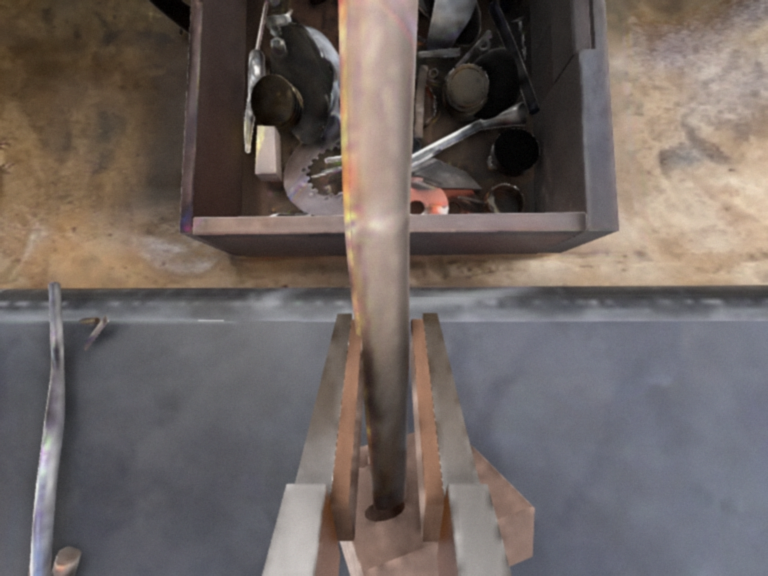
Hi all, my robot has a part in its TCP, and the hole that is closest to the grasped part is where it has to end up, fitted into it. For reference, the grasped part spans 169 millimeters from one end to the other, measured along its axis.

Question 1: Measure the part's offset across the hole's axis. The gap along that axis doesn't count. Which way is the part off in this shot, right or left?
It's off to the right.
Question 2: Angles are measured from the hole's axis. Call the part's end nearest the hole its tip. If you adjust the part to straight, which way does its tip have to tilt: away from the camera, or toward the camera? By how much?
Toward the camera, 11 degrees
